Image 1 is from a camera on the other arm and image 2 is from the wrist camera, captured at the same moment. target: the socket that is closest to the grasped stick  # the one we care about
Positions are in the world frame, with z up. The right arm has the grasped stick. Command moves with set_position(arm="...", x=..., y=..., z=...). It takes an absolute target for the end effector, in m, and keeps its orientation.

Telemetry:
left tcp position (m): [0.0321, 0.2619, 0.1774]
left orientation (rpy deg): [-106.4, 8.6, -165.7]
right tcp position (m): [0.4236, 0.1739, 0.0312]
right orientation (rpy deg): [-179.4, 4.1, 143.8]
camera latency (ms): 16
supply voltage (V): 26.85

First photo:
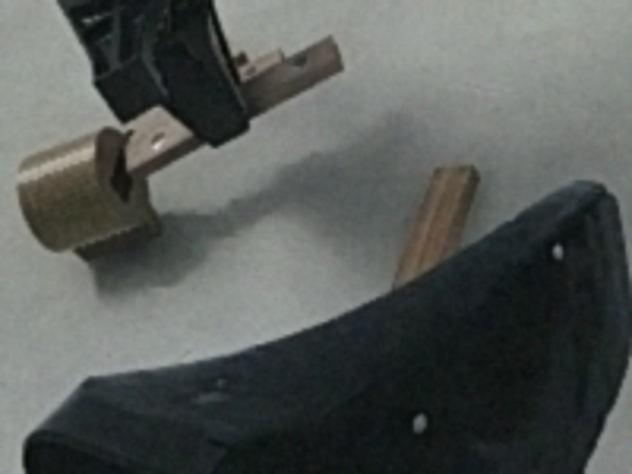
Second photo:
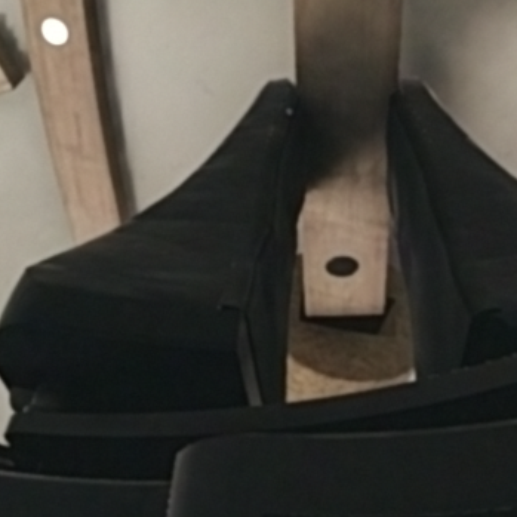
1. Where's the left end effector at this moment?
[0.0321, 0.2619, 0.1774]
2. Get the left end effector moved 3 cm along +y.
set_position(arm="left", x=0.0321, y=0.2919, z=0.1774)
